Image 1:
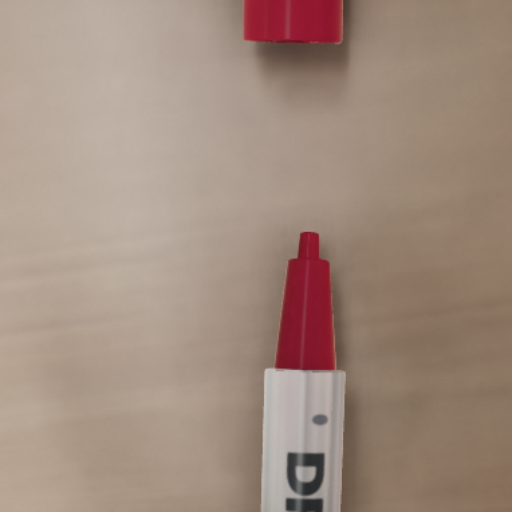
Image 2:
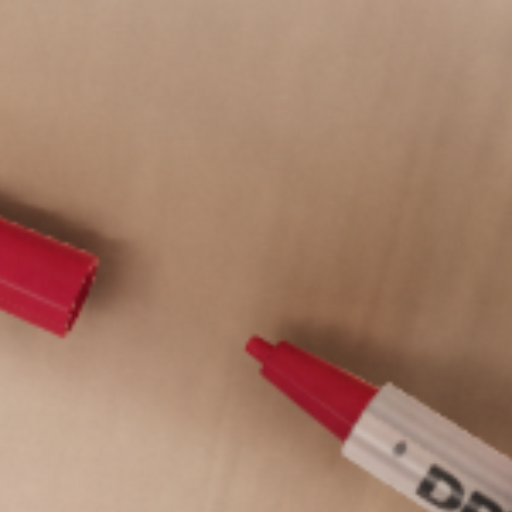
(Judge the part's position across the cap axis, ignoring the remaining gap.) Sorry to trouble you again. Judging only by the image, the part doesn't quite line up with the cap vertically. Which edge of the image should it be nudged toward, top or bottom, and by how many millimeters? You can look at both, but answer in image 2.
Bottom, 4 mm
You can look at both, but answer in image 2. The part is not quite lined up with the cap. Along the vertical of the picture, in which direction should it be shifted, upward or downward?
Downward
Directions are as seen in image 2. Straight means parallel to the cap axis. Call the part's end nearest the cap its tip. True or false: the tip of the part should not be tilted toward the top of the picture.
True
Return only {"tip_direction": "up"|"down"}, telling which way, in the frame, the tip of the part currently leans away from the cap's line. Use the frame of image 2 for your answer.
{"tip_direction": "up"}
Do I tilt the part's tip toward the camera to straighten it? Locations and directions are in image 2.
Yes.
